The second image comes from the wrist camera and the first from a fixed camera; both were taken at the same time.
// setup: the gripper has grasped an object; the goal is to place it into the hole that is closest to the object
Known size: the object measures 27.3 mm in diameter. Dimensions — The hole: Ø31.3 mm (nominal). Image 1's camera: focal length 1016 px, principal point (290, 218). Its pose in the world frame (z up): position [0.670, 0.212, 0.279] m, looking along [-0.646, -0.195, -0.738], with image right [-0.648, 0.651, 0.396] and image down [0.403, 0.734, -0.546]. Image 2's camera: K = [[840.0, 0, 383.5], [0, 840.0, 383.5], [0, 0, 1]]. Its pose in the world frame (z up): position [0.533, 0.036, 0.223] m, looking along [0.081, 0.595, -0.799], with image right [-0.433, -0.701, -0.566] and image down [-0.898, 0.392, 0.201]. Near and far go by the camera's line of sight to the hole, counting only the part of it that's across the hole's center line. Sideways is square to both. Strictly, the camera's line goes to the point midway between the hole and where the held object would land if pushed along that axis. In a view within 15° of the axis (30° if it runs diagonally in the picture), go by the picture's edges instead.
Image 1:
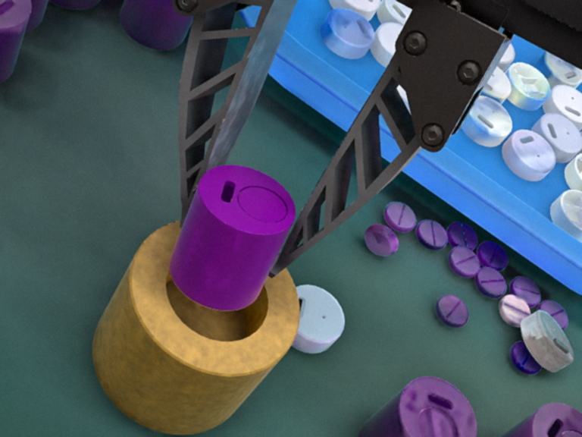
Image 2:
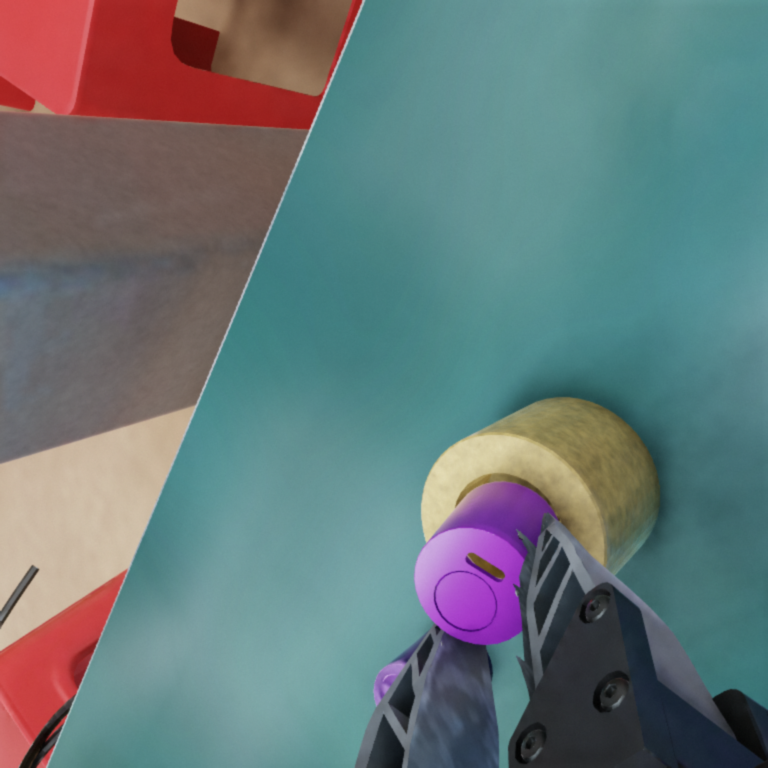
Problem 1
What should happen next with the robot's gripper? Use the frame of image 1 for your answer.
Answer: Tilt the object's back end 8.1° to the right and 9.8° toward the viewer, pivoting on its leading end. Move the object 4 mm to the right. Then slide it straight in.

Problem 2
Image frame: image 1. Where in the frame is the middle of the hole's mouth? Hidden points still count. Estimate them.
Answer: (218, 292)

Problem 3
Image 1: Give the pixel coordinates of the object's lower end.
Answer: (215, 275)

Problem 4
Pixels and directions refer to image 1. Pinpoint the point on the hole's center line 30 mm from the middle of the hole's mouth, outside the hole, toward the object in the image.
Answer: (256, 237)

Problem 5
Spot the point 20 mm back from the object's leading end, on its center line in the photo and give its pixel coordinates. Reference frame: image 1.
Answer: (236, 225)

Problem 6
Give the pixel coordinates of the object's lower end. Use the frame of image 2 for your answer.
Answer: (507, 533)

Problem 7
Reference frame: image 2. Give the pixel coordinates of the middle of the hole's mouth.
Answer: (506, 532)

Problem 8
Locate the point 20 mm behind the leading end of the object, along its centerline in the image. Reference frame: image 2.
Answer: (485, 567)

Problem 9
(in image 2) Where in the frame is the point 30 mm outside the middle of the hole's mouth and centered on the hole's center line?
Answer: (447, 577)

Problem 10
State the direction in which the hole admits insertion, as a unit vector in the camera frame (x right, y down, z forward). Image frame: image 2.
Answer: [0.57, -0.20, 0.80]

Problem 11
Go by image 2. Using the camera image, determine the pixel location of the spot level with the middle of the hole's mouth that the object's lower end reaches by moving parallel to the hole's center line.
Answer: (516, 525)

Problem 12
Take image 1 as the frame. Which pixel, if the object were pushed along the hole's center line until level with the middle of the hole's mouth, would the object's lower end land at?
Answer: (208, 284)

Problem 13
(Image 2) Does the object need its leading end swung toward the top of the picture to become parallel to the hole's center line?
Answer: No
